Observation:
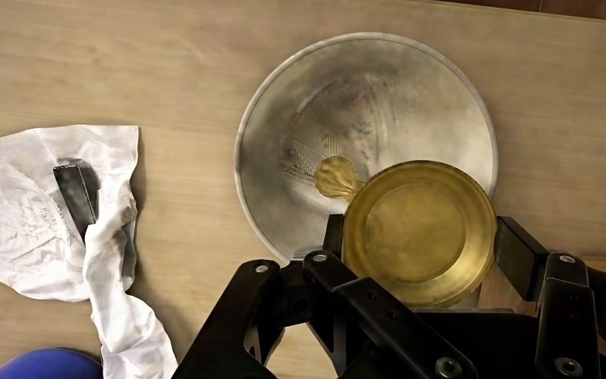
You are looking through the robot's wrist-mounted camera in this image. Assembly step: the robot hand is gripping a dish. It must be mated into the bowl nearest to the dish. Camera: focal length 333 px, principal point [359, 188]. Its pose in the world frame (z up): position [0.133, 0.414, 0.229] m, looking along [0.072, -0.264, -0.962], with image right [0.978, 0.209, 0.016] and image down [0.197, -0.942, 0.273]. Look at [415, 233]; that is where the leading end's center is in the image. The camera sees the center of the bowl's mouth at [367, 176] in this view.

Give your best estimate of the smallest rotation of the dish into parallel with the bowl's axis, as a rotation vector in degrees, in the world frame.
[7, 1, 0]
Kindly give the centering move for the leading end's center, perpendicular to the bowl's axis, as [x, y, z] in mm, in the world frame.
[-27.8, 19.0, 0.0]
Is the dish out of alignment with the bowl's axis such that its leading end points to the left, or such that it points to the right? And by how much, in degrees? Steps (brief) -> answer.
Leading end at [415, 233]
10 mm back along its center line: [419, 239]
If it were straight, that would be at [419, 241]
The difference has a component of 1.0 px to the right
At about 2.13 px/mm, that's 1.0 / 2.13 = 0.5 mm
Its tail end leans asin(0.5 / 10) = 3° that way, so its leading end points to the left
Answer: Left, 3°
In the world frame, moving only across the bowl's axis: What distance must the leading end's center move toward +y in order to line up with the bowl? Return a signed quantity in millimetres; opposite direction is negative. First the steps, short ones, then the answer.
Move to the right ≈ -14.1 mm, along [0.86, 0.51, 0.00]
Move away from the viewer ≈ -30.6 mm, along [0.51, -0.86, 0.00]
y: -14.1 × 0.51 + -30.6 × -0.86 = 19.1 mm
Answer: 19.1
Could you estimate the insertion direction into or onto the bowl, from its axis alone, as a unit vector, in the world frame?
[0.00, 0.00, -1.00]
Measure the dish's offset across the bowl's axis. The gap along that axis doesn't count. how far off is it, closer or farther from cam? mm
farther, 30.6 mm
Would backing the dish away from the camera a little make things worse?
Yes
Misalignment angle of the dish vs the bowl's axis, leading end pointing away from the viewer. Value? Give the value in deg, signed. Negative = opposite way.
7
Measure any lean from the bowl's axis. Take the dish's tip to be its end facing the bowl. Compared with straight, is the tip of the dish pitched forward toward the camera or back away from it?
The tip is pitched back away from the camera.
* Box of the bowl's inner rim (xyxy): [239, 38, 493, 286]
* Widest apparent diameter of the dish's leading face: 113 px
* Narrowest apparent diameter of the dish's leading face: 108 px
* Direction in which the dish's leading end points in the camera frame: [-0.02, -0.15, 0.99]
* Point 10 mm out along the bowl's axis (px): [368, 180]
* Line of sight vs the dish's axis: 20°
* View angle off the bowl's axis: 14°
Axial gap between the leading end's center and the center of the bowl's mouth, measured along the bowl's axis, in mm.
Hard to tell when looking along the axis: about 9 to 28 mm. A side view would settle it.
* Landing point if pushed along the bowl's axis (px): [408, 218]
